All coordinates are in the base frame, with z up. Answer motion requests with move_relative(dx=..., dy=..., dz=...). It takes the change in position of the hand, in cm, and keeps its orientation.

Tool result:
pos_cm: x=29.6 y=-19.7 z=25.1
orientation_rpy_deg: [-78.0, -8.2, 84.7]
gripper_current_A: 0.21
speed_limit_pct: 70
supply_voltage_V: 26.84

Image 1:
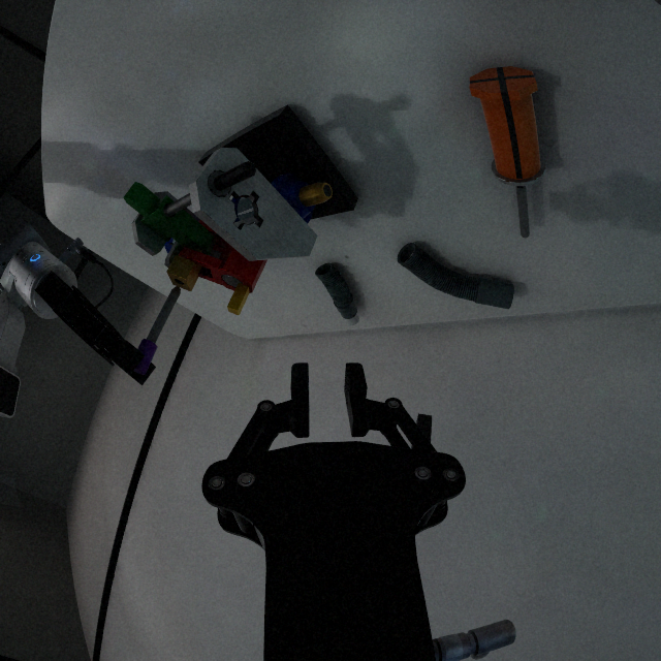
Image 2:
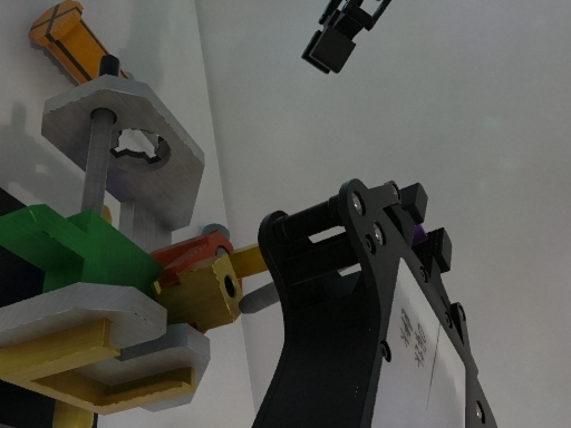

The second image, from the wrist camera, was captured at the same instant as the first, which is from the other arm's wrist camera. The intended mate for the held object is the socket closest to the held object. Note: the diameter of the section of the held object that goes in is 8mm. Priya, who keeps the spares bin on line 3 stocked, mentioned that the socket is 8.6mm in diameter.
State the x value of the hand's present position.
29.6 cm
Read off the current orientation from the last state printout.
[-78.0, -8.2, 84.7]
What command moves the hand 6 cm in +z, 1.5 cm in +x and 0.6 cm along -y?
move_relative(dx=1.5, dy=-0.6, dz=6.0)
